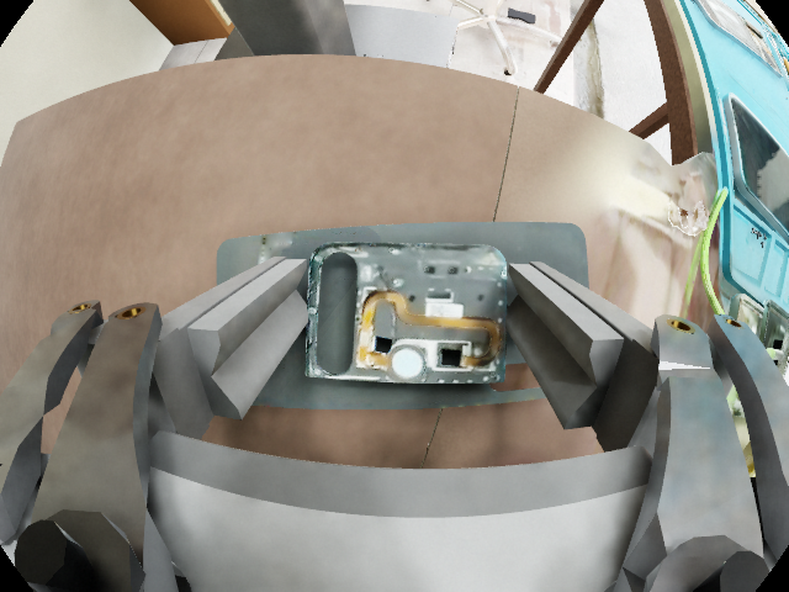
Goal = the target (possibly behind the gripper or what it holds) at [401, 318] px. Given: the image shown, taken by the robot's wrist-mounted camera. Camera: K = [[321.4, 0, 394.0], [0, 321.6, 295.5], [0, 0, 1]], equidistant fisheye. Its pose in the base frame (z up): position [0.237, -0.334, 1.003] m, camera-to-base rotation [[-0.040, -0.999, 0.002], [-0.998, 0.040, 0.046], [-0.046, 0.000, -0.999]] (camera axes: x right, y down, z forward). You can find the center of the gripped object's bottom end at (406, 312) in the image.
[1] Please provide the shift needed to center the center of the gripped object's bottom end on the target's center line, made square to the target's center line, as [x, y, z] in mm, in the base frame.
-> [-2.7, 2.0, 0.0]
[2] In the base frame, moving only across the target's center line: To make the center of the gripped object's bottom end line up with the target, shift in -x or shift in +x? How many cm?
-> -x, 0.27 cm
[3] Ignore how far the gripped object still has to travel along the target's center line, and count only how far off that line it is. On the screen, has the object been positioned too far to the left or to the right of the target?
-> It has been positioned too far to the right.
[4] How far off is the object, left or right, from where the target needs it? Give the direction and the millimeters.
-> 1.9 mm right
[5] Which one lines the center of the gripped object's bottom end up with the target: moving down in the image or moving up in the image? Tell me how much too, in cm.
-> Down, 0.27 cm
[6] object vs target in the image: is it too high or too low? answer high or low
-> high
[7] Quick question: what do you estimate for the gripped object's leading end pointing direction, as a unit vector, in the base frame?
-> [-0.07, 0.00, -1.00]
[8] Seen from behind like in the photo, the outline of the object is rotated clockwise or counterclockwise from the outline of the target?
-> clockwise
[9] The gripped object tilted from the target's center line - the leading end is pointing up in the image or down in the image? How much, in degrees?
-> Down, 4°
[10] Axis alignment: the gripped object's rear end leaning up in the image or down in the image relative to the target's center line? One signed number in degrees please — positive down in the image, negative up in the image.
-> -4
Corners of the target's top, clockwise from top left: (215, 239), (584, 222), (587, 392), (225, 403)
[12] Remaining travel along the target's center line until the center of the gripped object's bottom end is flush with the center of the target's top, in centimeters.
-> Unclear when looking along the axis: about 0.80 to 2.10 cm. A side view would settle it.
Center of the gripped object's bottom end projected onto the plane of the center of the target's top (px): (406, 311)
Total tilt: 4°
